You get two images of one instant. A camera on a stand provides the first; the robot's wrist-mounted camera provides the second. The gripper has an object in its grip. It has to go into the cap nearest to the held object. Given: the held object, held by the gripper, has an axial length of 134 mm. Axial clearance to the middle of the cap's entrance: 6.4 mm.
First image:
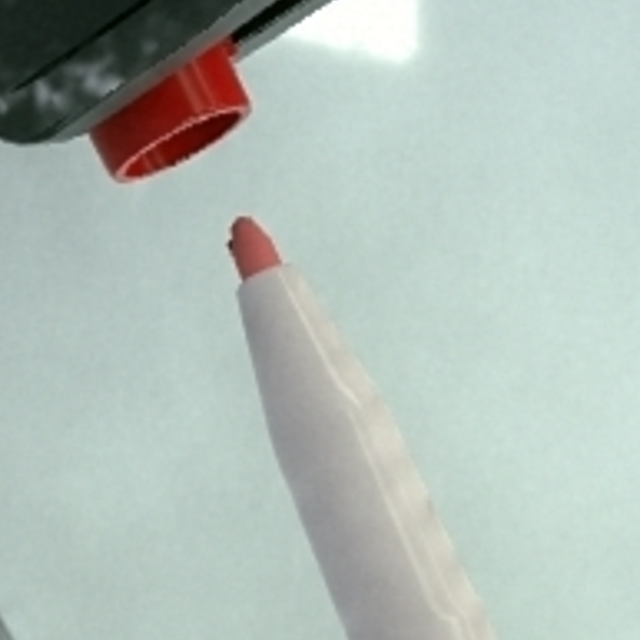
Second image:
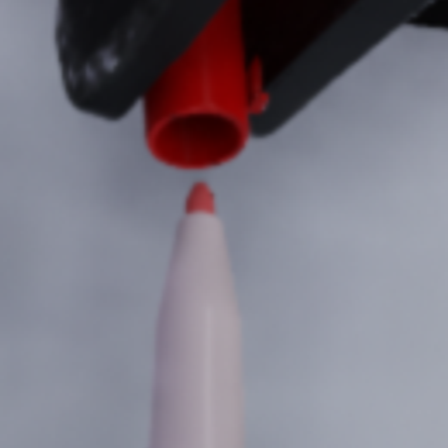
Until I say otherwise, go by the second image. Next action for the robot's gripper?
Tilt the object's rear end 5° right, pivoting on its leading end. Shift the object 2 mm away from the camera. Then push it straight in.
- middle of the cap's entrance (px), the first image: [182, 144]
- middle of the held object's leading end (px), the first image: [238, 218]
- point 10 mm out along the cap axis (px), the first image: [251, 278]
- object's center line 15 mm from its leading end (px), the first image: [328, 427]
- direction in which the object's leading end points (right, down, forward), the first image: [-0.39, -0.92, 0.06]
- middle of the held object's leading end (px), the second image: [201, 184]
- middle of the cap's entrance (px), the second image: [197, 140]
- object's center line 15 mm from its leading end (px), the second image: [199, 325]
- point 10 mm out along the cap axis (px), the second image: [204, 228]
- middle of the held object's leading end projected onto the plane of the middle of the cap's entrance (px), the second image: [196, 126]
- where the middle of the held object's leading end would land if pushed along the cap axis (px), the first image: [194, 131]

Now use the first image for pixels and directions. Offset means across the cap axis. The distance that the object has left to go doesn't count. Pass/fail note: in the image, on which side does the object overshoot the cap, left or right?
Right

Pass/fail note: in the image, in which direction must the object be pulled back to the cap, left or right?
Left
